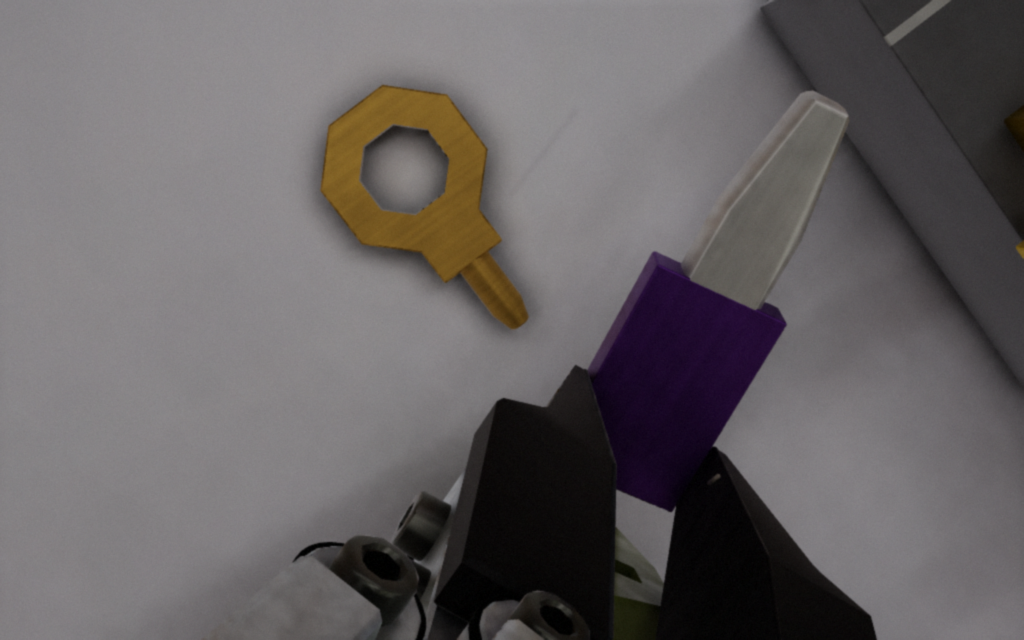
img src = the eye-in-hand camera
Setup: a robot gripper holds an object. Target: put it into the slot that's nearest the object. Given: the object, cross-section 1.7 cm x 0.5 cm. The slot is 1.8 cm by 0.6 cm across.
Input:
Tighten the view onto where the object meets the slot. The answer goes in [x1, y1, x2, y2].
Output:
[394, 10, 1024, 640]
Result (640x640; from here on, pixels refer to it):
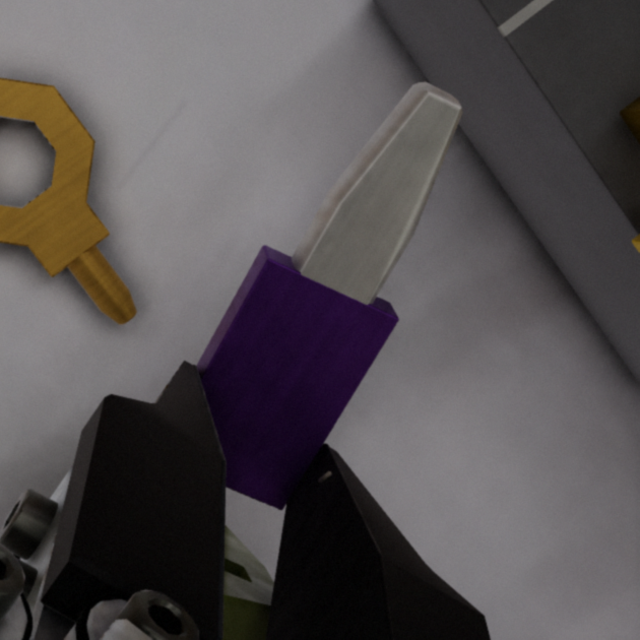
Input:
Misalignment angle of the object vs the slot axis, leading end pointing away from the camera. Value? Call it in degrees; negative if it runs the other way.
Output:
+15.2
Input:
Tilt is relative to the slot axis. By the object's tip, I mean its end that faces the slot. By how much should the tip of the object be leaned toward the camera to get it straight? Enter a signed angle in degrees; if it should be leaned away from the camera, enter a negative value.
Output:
15.2°
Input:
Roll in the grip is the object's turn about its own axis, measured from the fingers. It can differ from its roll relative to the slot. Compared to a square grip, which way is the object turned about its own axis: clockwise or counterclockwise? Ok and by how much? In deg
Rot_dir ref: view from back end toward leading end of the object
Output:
5.6° counterclockwise
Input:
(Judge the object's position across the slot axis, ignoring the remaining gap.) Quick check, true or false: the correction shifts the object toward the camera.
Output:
True
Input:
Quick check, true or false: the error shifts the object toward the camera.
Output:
False
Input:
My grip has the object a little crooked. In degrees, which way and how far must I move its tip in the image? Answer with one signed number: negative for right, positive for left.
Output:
-3.6°
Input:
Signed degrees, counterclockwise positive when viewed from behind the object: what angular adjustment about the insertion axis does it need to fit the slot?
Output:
-2.9
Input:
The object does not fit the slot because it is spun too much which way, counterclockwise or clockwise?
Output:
counterclockwise
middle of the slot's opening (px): [181, 545]
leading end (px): [218, 475]
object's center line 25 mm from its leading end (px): [318, 303]
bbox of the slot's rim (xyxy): [111, 507, 252, 583]
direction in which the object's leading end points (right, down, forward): [-0.43, 0.83, 0.34]
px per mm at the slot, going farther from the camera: 1.9
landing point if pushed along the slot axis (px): [187, 539]
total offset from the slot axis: 4.1 mm
